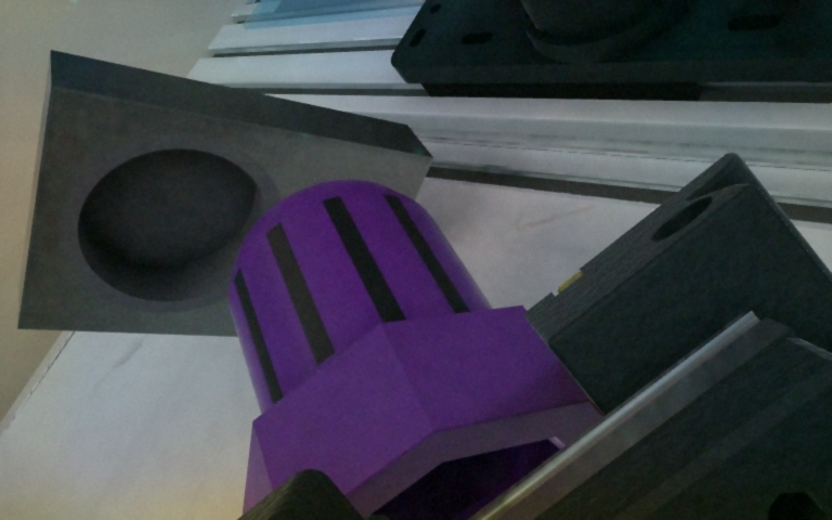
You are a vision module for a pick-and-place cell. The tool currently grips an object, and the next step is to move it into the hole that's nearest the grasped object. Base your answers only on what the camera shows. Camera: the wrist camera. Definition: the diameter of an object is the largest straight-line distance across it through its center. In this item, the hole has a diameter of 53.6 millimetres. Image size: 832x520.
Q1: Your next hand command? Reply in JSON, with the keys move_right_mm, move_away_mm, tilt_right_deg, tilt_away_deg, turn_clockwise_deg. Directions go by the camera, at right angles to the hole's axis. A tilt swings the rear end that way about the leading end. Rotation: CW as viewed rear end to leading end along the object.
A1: {"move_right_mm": -35.0, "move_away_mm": 13.4, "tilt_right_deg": 0, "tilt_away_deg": -3, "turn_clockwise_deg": 0}
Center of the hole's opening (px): (177, 230)
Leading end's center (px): (331, 259)
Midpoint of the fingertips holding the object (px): (453, 495)
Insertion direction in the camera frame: [-0.37, -0.58, 0.73]
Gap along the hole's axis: 51.8 mm
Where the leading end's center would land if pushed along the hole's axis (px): (280, 156)
